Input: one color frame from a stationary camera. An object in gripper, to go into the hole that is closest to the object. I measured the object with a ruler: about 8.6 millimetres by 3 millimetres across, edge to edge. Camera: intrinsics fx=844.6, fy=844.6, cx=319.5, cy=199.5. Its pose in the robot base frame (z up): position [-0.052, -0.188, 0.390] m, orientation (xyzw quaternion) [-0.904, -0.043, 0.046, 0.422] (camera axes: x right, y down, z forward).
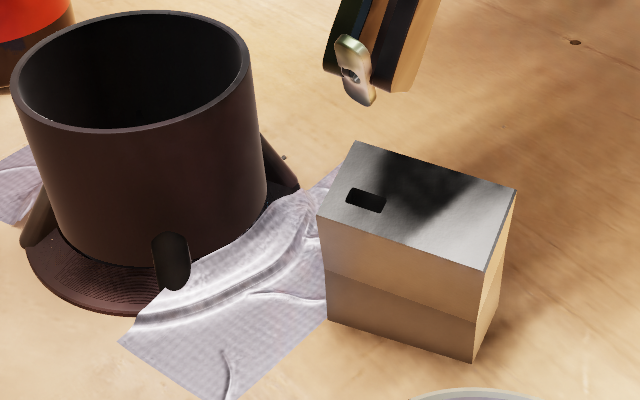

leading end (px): (361, 99)
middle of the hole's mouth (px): (366, 200)
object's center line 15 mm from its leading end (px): (355, 69)
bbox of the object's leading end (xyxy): [347, 88, 376, 110]
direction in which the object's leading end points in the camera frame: [0.14, 0.36, 0.92]
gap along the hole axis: 33.4 mm
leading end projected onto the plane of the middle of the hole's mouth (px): (366, 173)
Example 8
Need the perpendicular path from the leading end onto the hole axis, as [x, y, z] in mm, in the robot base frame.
[0.5, -8.7, -2.8]
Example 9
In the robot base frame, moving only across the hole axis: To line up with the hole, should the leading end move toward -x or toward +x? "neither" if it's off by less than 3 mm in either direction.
neither
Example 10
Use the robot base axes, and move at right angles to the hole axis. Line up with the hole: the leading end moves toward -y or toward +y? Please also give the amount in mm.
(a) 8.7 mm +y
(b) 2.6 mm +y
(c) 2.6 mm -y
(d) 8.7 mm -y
d
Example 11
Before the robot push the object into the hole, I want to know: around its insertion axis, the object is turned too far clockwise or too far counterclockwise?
Too far clockwise
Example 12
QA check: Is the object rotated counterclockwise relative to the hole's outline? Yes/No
No
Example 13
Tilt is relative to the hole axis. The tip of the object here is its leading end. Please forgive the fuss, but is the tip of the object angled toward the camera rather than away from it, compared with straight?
No
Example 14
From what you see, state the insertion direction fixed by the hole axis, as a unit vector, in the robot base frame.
[0.00, 0.30, -0.95]
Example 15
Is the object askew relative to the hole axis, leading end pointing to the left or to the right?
right
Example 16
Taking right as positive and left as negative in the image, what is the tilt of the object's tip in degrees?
3.9°
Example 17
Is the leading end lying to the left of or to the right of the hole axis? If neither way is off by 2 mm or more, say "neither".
neither
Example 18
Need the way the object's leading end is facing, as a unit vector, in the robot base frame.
[0.04, 0.49, -0.87]
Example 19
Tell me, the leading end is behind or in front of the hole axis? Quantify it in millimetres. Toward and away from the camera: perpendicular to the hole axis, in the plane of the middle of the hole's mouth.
behind, 9.2 mm
